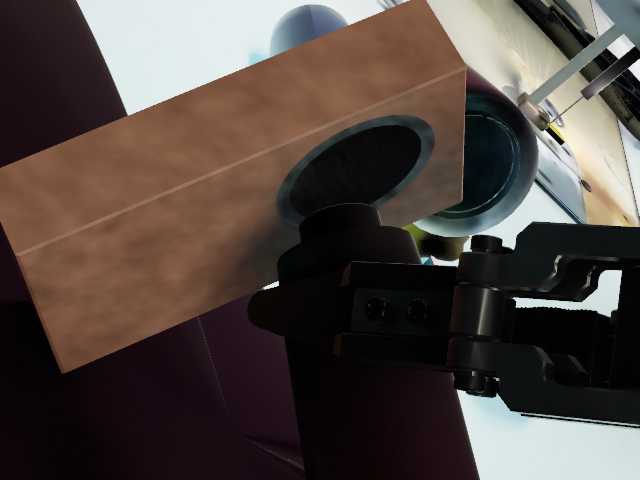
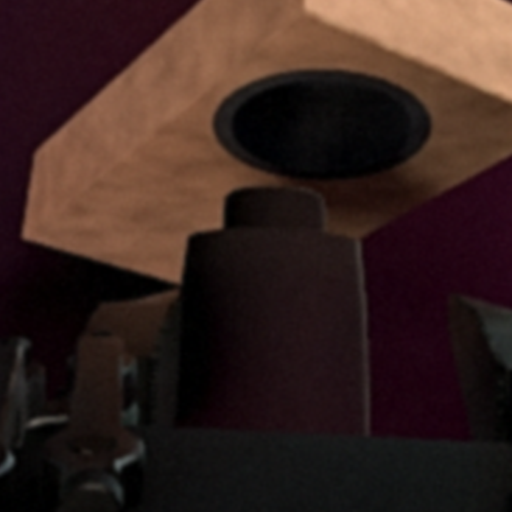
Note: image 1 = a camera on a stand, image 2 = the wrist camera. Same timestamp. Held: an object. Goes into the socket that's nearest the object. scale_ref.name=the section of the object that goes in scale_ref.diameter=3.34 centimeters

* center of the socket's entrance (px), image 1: (356, 173)
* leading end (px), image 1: (338, 217)
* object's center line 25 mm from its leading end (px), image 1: (359, 318)
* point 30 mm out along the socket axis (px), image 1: (412, 273)
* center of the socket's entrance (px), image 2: (321, 128)
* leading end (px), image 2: (274, 193)
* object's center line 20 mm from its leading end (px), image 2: (272, 301)
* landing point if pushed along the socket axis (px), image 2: (276, 143)
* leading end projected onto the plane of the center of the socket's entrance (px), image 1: (318, 180)
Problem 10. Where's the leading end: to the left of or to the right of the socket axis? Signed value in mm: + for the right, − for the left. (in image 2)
-8.6
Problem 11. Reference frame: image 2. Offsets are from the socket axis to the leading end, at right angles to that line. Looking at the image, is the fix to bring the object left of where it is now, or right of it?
The fix is to bring it right.
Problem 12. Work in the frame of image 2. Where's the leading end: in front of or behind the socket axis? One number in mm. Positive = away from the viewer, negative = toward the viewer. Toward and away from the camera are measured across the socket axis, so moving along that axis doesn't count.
+5.7
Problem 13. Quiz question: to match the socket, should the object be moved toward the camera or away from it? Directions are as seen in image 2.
Toward it
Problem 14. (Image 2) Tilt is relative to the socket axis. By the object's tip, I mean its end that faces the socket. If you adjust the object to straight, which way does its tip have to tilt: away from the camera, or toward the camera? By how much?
Away from the camera, 17 degrees
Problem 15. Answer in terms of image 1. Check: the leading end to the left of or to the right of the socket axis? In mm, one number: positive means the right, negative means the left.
-8.6
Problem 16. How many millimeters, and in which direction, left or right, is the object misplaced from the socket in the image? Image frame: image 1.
8.6 mm, left
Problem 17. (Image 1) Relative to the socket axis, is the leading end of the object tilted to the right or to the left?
right
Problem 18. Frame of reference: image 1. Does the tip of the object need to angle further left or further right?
Further left
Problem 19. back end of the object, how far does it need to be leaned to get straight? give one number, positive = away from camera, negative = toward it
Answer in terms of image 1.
-7°
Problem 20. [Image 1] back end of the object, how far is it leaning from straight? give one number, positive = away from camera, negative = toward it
+7°
